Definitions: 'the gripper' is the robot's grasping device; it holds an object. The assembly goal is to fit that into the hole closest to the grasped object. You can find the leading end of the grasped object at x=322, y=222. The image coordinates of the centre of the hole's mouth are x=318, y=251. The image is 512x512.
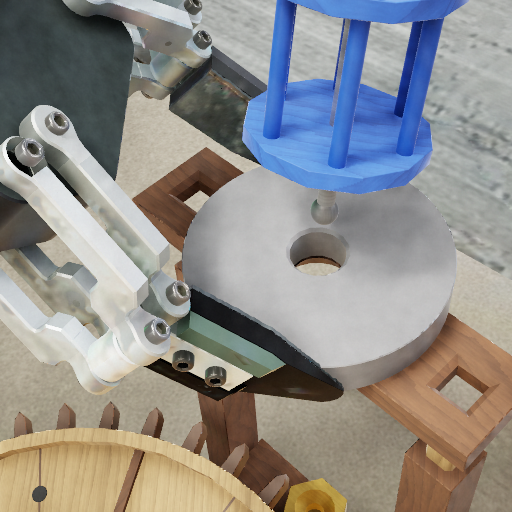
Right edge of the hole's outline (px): x=348, y=252
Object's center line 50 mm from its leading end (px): x=349, y=60
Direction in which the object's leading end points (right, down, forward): [-0.09, 0.78, 0.62]
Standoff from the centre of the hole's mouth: 1.14 cm
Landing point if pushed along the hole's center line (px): x=322, y=248
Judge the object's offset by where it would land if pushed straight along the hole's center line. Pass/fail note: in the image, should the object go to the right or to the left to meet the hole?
To the left
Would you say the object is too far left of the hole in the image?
No
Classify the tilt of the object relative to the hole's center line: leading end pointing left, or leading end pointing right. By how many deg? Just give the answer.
Left, 7°
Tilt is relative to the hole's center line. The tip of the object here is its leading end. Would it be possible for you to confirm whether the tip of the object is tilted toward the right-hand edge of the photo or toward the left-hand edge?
It is tilted toward the left-hand edge.
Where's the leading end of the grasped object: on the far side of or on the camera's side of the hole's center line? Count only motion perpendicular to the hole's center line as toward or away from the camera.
Far side
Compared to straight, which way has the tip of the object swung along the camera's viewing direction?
Toward the camera
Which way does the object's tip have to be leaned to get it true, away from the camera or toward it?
Away
